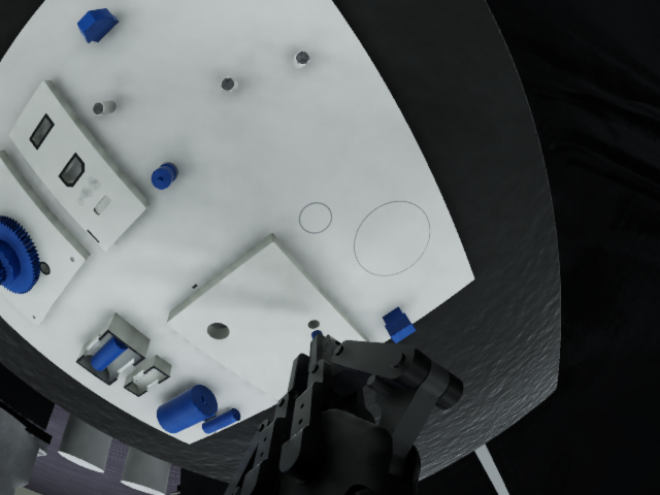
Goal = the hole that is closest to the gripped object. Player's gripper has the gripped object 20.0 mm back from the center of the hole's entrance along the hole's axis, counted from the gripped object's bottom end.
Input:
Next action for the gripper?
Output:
Move the gripped object 10 mm away from the camera. Then guide it straight in.

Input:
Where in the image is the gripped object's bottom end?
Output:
(316, 333)

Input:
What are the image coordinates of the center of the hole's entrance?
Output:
(313, 324)

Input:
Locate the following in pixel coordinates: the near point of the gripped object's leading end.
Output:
(315, 329)

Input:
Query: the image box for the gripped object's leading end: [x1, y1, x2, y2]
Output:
[311, 329, 322, 337]

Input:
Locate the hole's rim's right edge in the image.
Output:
(319, 323)

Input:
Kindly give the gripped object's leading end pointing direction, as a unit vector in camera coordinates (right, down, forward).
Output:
[-0.23, -0.47, 0.85]

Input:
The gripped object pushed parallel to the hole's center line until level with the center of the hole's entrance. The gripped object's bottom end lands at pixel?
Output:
(311, 315)
